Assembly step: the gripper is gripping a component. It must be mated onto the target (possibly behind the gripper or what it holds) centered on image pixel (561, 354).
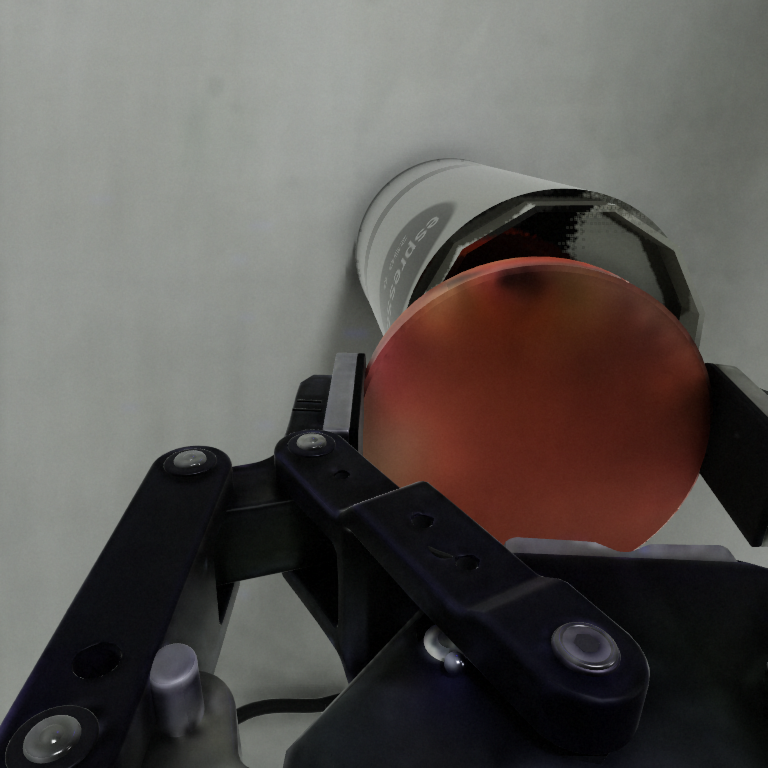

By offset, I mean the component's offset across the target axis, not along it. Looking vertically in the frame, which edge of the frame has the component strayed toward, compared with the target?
The bottom edge
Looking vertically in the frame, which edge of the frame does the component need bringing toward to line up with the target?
The top edge
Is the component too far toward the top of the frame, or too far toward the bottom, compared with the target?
Too far toward the bottom
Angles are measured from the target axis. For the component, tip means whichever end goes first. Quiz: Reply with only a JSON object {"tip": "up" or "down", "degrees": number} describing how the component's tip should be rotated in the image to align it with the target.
{"tip": "down", "degrees": 2}
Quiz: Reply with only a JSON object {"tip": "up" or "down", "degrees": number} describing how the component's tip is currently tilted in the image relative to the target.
{"tip": "up", "degrees": 2}
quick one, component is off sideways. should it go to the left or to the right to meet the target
to the right
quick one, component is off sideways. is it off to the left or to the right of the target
to the left
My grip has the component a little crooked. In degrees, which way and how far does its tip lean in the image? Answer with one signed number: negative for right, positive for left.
-7°
